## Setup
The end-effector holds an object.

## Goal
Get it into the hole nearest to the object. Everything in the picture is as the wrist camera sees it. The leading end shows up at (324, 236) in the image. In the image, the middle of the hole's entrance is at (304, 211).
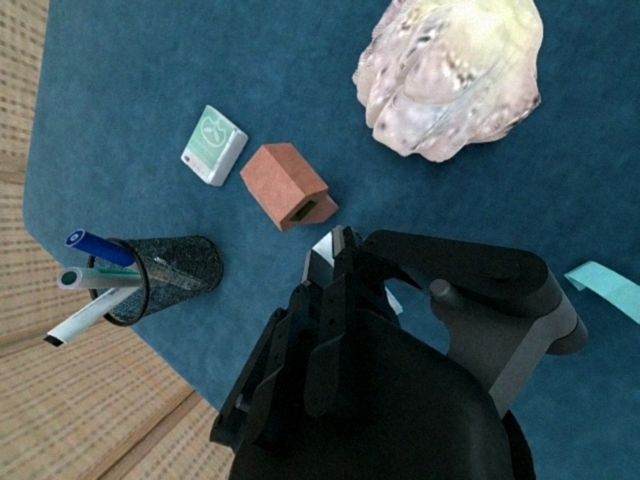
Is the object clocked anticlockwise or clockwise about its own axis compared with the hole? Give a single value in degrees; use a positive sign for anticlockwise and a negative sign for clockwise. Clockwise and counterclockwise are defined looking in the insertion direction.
6
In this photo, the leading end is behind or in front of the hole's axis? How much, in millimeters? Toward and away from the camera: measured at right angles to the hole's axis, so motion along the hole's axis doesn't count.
Hard to tell from this view: probably between 2 mm behind and 13 mm behind. A closer look or another angle would help.
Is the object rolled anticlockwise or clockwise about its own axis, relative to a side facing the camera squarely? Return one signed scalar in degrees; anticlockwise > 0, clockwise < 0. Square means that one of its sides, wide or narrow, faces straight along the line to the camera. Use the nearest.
20
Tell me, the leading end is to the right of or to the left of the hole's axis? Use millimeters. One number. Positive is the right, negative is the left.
0
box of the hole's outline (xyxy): [288, 199, 318, 220]
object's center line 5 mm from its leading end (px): (328, 241)
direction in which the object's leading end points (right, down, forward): [-0.63, -0.77, 0.13]
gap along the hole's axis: 22 mm
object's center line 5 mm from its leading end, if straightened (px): (328, 241)
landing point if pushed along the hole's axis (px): (306, 213)
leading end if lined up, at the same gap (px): (323, 234)
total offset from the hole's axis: 9 mm
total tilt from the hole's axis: 0°
